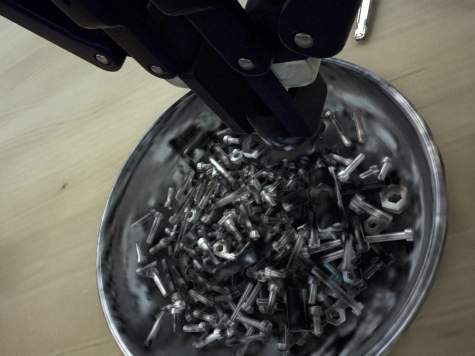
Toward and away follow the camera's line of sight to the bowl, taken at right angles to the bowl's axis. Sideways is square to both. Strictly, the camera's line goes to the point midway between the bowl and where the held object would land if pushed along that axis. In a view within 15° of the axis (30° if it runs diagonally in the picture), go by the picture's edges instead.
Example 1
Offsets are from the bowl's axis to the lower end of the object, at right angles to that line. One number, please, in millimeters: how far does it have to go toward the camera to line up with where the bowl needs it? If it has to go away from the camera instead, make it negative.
+4 mm
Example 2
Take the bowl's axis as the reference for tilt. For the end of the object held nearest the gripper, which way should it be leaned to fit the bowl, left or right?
left
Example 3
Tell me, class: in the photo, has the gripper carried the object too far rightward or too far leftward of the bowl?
It has carried it too far rightward.
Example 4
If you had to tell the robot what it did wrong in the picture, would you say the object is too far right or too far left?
I'd say it's too far right.
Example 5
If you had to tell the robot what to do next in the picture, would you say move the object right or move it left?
I'd say move it left.
